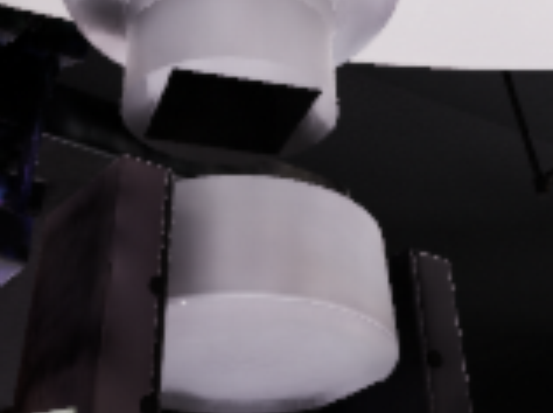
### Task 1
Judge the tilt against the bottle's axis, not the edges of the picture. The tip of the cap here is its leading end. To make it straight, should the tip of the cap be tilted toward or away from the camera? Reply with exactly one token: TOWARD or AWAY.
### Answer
TOWARD
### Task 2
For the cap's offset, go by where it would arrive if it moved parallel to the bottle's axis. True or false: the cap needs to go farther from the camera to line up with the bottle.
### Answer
False
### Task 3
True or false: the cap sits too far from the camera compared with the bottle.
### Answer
True
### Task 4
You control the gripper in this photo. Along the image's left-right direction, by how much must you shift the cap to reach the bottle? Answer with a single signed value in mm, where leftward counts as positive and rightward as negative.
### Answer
+1.1 mm
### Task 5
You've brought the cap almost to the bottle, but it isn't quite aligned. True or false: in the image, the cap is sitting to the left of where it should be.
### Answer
False
